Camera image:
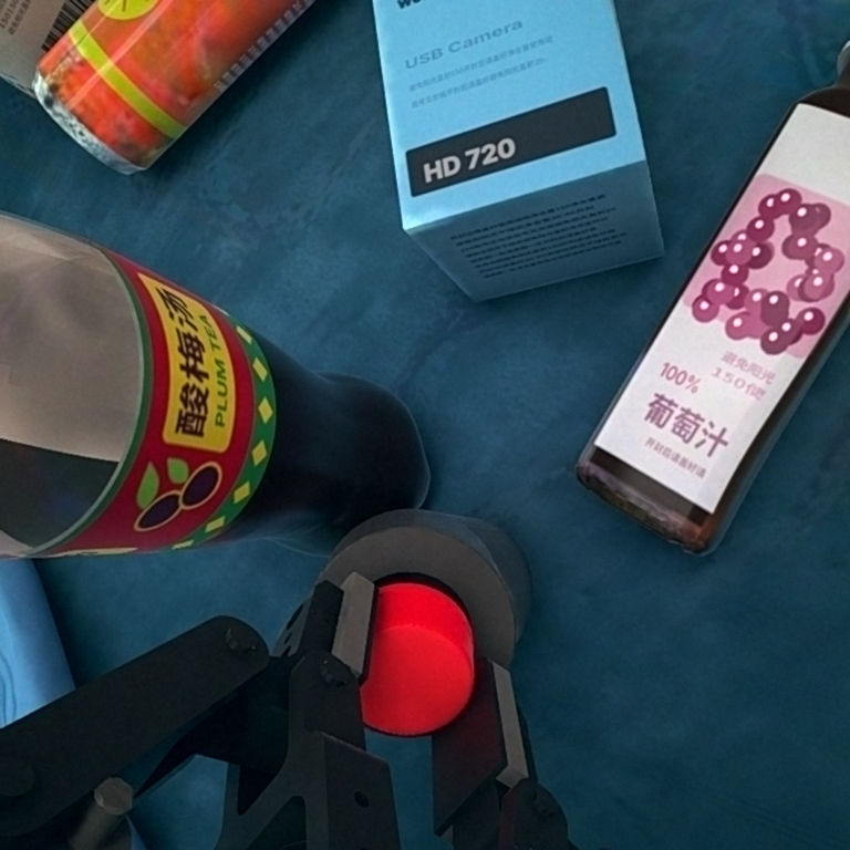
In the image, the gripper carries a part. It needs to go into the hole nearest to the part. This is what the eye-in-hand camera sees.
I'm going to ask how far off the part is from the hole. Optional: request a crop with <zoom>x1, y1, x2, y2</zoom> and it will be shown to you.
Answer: <zoom>260, 510, 520, 770</zoom>
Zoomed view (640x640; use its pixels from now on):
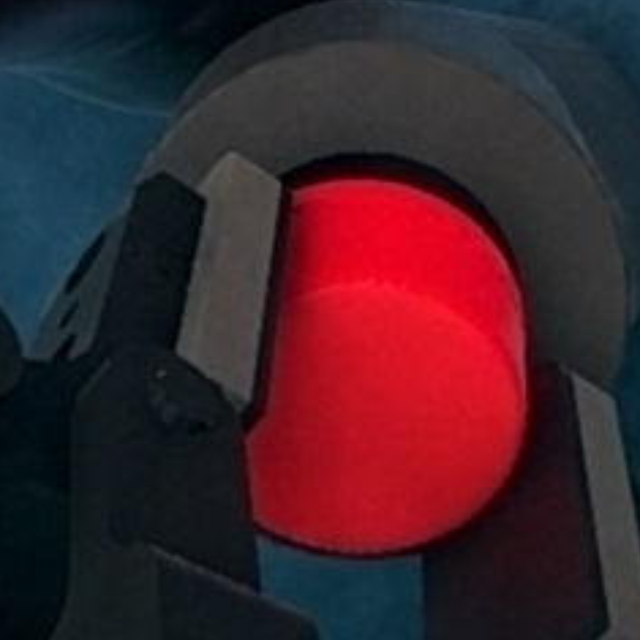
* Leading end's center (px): (363, 319)
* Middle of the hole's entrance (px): (368, 303)
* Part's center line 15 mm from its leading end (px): (357, 412)
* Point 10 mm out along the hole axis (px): (366, 333)
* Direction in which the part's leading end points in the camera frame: [0.02, -0.31, 0.95]

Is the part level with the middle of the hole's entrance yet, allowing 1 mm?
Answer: No
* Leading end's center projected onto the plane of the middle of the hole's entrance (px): (364, 287)
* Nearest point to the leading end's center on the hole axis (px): (366, 336)

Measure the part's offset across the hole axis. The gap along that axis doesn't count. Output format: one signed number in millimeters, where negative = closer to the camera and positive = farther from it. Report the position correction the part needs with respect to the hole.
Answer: 2

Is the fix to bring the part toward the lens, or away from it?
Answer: Away from the lens, 2 mm.

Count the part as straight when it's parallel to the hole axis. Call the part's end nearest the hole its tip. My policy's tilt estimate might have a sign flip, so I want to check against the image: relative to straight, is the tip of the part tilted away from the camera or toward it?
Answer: The tip is tilted toward the camera.

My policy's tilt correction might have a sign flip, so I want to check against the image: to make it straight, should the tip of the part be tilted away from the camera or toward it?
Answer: The tip should be tilted away from the camera.
